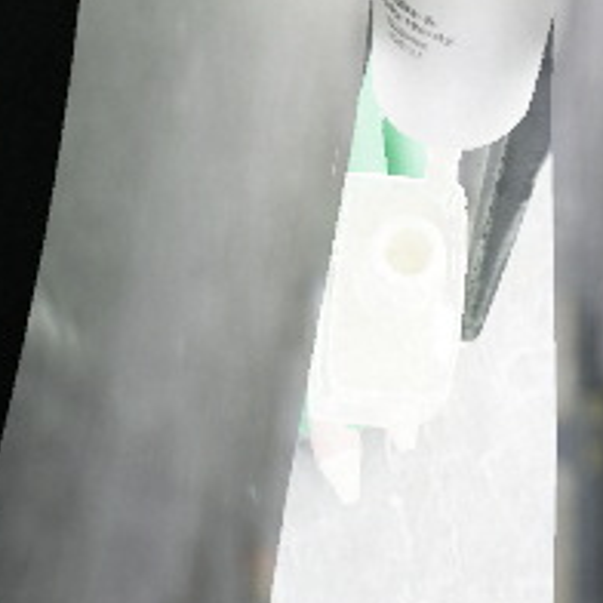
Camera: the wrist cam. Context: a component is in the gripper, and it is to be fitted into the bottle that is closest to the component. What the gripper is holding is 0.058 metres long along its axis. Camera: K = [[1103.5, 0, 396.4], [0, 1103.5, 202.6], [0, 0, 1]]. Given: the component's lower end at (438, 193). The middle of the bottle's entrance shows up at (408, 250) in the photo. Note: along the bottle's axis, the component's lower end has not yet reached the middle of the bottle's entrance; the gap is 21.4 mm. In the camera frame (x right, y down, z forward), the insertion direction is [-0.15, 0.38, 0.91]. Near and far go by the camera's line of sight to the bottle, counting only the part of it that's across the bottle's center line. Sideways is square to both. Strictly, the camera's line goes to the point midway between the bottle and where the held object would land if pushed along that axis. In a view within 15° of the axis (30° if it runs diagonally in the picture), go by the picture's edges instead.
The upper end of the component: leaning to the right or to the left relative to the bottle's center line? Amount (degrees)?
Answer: 7° left
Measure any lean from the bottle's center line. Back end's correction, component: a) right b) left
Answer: a
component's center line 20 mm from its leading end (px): (448, 113)
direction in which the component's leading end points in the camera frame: [-0.02, 0.40, 0.92]
